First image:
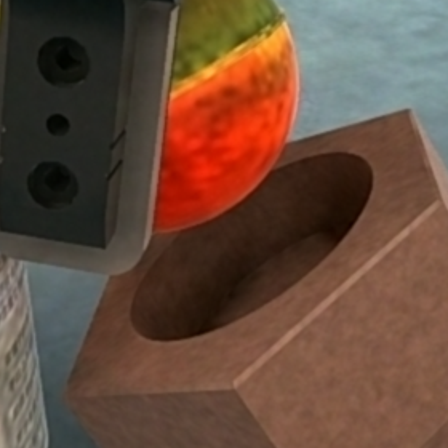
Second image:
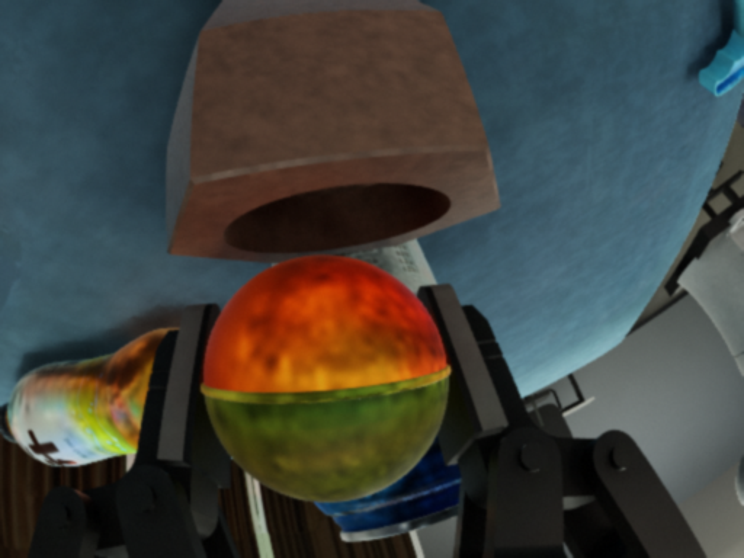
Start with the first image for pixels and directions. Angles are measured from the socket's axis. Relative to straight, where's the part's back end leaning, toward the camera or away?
It's leaning away from the camera.

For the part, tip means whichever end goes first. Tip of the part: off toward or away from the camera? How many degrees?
Toward, 3°

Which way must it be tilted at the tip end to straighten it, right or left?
right

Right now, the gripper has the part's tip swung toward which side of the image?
Left

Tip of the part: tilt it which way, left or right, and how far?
5° to the right

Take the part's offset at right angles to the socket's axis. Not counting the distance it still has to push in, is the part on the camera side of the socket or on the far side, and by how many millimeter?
On the far side, 6.0 mm.

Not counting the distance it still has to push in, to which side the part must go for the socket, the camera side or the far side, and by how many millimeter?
To the camera side, 6.0 mm.

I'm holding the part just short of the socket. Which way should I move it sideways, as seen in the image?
Right.
